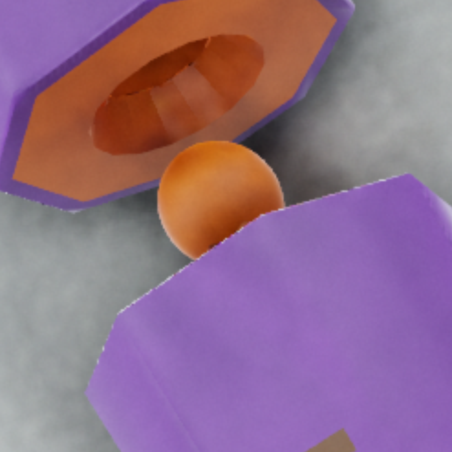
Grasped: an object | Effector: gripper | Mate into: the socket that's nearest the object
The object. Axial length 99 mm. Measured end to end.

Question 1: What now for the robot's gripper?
Swing the object's back end 4° further from the camera, pivoting on its leading end. Shift the object 2 mm to the right. Then push it straight in.

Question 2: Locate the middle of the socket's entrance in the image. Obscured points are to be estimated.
(178, 95)

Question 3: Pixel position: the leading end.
(191, 153)

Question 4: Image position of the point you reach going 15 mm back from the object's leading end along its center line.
(274, 295)

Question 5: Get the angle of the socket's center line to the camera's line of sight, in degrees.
67

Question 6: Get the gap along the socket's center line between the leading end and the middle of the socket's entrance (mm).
5

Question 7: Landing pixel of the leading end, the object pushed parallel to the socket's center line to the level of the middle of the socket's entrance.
(162, 106)

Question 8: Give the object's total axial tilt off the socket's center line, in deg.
4

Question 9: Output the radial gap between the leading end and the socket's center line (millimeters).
2
